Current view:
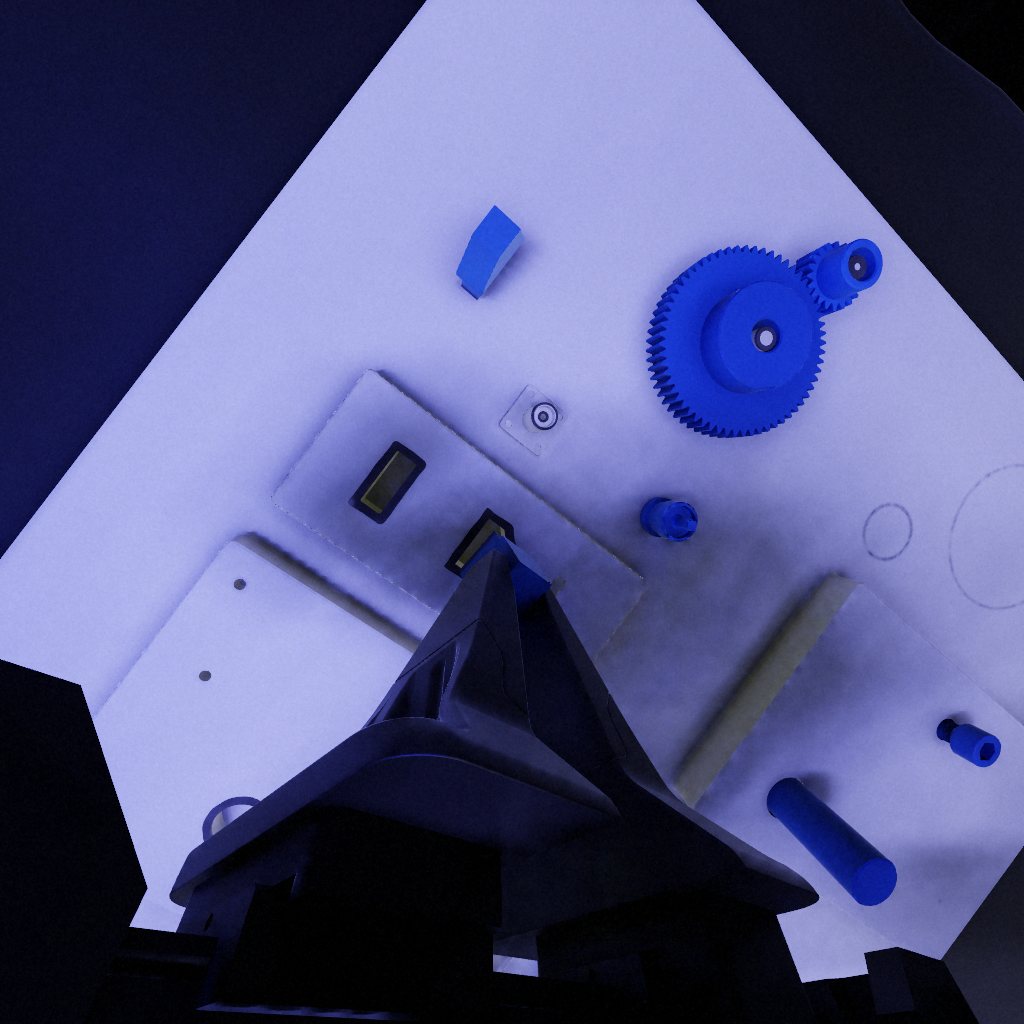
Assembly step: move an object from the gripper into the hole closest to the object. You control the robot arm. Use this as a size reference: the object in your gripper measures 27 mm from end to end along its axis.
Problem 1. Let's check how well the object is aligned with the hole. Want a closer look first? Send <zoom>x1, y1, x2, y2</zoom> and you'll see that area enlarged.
<zoom>420, 510, 540, 630</zoom>
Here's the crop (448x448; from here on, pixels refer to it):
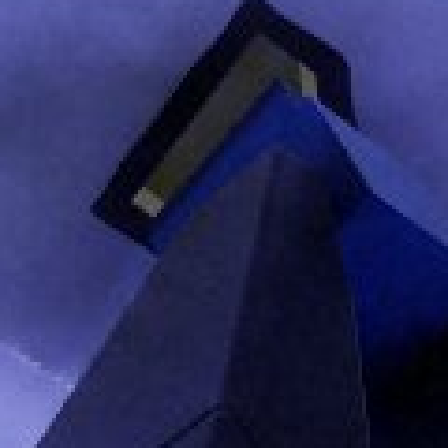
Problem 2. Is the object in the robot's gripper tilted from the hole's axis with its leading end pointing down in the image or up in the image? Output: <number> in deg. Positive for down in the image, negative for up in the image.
-14
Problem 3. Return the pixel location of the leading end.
[246, 176]
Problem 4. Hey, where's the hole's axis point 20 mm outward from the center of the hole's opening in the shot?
[268, 201]
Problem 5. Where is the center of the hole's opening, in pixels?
[240, 150]
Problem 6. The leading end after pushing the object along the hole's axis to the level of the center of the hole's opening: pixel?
[235, 156]
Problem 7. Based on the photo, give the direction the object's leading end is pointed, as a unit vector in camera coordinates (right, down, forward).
[-0.28, -0.35, 0.89]
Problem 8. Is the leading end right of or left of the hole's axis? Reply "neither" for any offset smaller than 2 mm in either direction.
neither
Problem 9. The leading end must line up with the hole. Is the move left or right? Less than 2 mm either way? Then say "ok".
ok
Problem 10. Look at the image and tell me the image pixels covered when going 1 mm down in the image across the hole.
11.3
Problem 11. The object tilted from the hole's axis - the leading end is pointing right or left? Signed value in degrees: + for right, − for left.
-7
